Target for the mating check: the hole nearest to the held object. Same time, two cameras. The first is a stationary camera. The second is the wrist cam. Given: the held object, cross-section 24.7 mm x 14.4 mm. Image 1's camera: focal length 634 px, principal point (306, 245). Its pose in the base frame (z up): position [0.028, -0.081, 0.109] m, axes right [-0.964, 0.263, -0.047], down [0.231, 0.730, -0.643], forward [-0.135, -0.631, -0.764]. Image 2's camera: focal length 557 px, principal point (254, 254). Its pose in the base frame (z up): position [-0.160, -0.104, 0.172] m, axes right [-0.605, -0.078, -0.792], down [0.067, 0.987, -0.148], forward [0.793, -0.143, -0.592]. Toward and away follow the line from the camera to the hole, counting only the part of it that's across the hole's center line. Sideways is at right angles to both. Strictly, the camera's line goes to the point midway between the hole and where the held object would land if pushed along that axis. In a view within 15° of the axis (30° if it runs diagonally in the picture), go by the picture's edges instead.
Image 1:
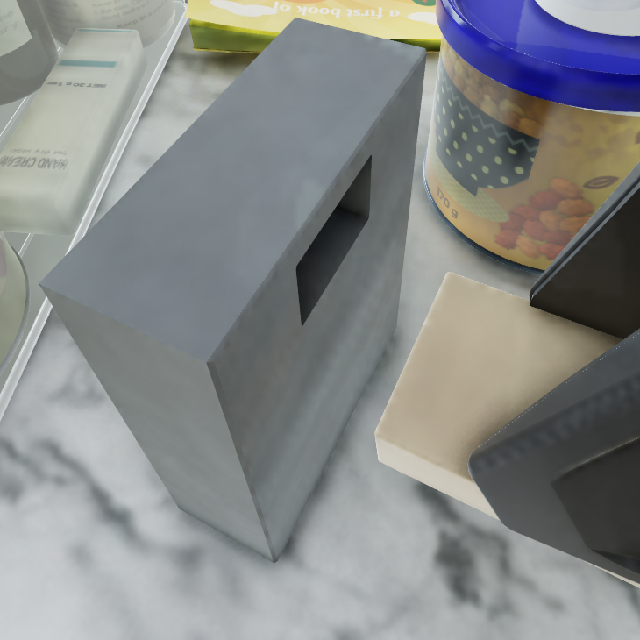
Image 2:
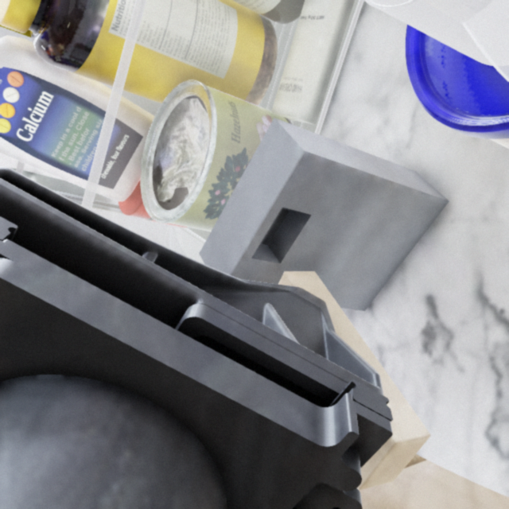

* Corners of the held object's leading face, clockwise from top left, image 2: (283, 270), (315, 270), (291, 316), (261, 318)
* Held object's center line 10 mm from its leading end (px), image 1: (482, 396)
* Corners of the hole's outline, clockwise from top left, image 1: (371, 153), (369, 217), (301, 327), (295, 267)
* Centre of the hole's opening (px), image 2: (281, 236)
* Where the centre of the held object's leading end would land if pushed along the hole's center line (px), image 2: (268, 264)
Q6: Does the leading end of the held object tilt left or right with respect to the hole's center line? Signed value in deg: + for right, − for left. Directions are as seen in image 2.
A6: 0
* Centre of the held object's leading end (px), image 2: (288, 294)
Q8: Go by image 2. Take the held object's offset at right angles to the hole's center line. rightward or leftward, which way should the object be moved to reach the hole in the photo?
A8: rightward
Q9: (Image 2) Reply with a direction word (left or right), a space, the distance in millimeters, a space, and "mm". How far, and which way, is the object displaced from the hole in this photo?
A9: left 10.6 mm
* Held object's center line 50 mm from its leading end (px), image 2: (352, 397)
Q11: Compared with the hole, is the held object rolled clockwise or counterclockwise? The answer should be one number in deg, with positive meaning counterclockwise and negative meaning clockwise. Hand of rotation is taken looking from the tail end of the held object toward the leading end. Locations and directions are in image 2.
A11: +10
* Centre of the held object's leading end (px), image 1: (411, 366)
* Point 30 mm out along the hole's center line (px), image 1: (527, 308)
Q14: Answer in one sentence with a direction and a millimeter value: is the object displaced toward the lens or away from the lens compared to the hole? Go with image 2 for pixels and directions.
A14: It is displaced 10.1 mm away from the lens.
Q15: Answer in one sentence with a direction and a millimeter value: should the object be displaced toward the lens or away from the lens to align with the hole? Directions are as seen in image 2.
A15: It should be displaced 10.1 mm toward the lens.
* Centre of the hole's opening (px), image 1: (337, 239)
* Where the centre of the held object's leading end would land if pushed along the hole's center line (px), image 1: (294, 317)
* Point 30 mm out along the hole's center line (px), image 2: (316, 286)
